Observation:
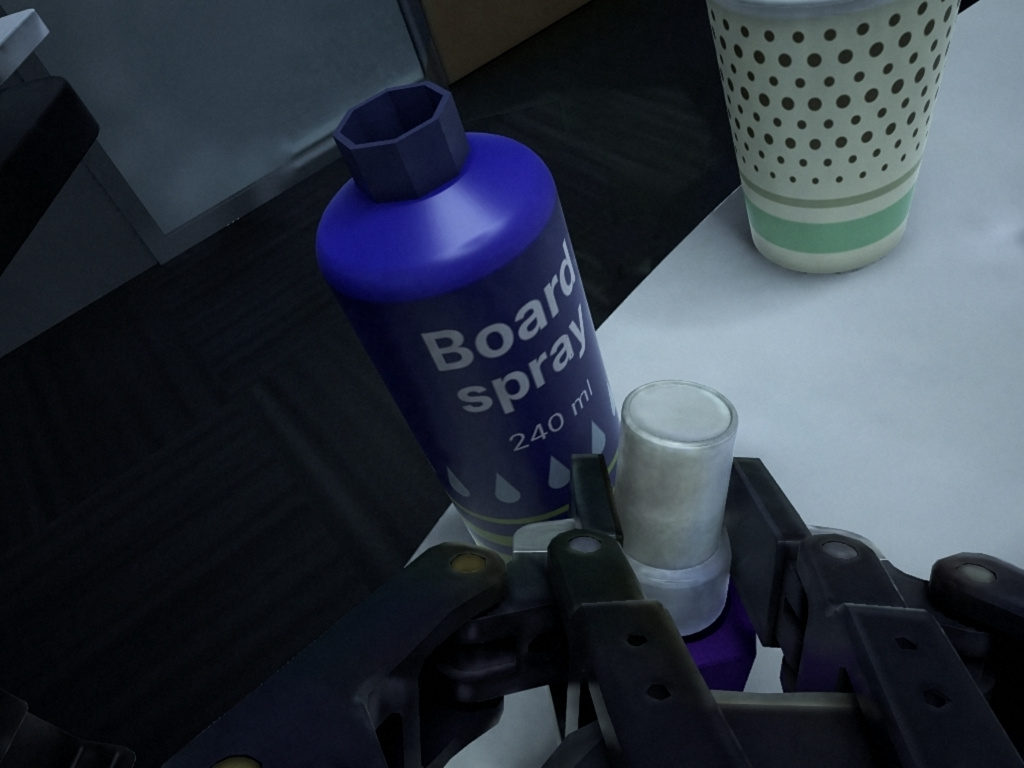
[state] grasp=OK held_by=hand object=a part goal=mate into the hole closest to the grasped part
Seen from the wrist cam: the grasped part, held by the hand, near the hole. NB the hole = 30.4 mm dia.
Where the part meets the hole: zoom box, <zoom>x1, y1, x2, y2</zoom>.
<zoom>420, 328, 860, 768</zoom>
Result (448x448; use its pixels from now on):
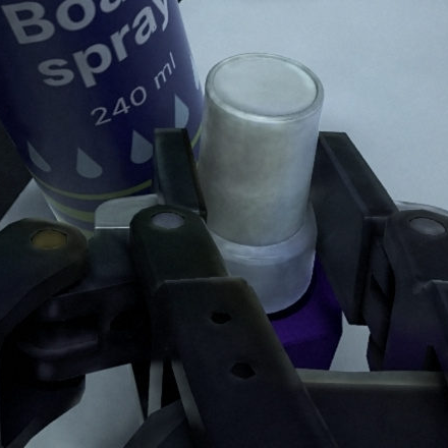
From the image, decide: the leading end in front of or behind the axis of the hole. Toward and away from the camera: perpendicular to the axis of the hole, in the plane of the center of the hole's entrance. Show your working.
Leading end at (242, 261), hole at (245, 263)
Gap along the axis ≈ 2.1 mm
Pushed straight in, it lands at (240, 267)
Its miss has a component of 5.5 px toward the viewer
Scale that way ≈ 3.49 px/mm
Offset = 5.5 / 3.49 = 1.6 mm
=> In front
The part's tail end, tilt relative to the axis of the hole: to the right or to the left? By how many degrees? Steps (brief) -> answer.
Leading end at (242, 261)
30 mm back along its center line: (256, 154)
If it were straight, that would be at (266, 156)
The difference has a component of 10.5 px to the left
At about 5.31 px/mm, that's 10.5 / 5.31 = 2.0 mm
Its tail end leans asin(2.0 / 30) = 4° that way, so its leading end points to the right
=> 4 degrees left
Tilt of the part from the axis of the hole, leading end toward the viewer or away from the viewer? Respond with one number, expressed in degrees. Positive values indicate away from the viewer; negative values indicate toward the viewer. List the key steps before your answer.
If it were straight, the part would be seen about 43° from end-on
It's seen about 43° from end-on
Its tail end leans 43 - 43 = 0°
=> 0
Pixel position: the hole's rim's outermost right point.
(316, 283)
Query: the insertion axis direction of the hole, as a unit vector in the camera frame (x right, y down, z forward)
[-0.05, 0.82, 0.58]
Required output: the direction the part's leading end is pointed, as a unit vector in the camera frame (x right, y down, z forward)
[0.01, 0.83, 0.56]
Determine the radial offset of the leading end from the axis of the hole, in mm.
1.7
